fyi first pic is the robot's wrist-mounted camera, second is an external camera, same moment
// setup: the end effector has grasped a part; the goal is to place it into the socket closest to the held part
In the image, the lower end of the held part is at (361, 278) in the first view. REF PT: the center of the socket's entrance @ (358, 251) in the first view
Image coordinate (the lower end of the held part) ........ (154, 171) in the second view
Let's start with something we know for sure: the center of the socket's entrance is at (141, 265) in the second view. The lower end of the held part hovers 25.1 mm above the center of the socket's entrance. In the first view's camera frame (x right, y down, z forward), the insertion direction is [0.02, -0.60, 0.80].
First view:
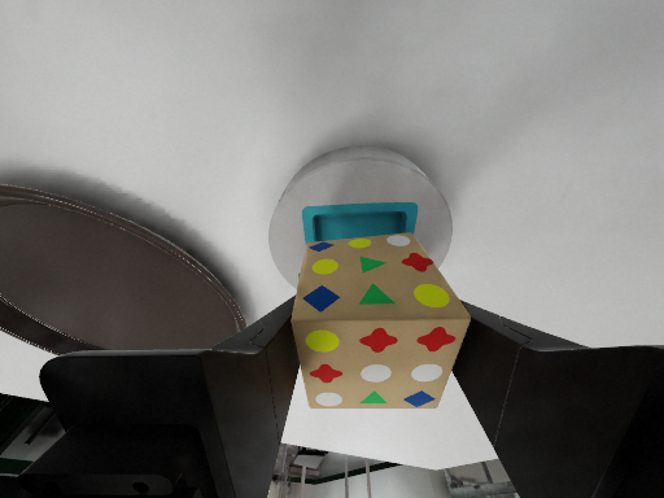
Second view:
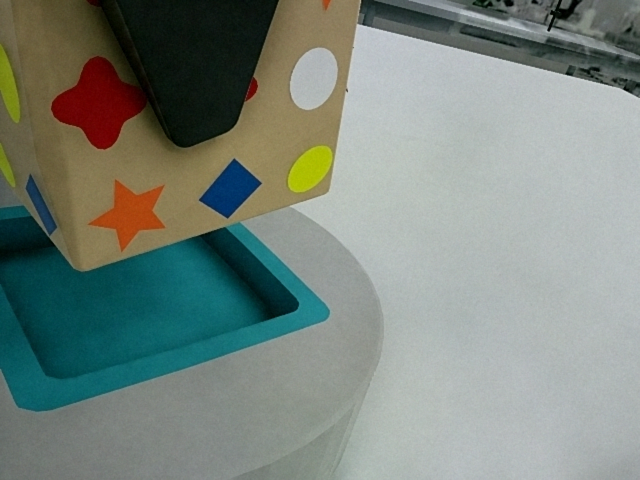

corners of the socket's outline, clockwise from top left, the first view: (309, 215), (408, 209), (397, 280), (319, 283)
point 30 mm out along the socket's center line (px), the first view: (362, 283)
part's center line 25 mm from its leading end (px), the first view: (366, 309)
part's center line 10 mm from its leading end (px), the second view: (152, 128)
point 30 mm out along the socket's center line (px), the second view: (151, 150)
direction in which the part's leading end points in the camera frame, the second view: [-0.13, 0.83, 0.55]
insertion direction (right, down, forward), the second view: [-0.23, 0.85, 0.48]
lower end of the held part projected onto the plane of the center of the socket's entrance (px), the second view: (145, 265)
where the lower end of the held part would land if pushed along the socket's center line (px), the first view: (357, 252)
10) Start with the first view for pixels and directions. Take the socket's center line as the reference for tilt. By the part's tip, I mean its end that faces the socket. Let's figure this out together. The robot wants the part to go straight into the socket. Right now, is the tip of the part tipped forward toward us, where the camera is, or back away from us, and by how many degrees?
Back away from us, 7 degrees.
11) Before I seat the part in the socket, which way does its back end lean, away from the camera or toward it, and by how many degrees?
Toward the camera, by 7 degrees.
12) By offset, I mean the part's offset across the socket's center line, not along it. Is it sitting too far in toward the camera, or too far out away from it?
Too far out away from it
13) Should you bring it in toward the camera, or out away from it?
In toward the camera
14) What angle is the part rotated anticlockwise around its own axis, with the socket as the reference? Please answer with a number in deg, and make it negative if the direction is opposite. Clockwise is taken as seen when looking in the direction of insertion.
+3
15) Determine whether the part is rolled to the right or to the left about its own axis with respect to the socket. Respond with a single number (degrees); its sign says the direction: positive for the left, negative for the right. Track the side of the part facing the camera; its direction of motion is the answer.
+3
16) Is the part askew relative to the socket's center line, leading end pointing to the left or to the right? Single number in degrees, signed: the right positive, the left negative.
-1
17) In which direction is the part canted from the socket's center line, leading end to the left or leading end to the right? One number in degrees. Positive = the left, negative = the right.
+1
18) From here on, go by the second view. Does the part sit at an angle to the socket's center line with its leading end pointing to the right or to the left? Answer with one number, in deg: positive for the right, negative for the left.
+6
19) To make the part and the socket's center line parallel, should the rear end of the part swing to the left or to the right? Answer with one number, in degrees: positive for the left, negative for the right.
-6
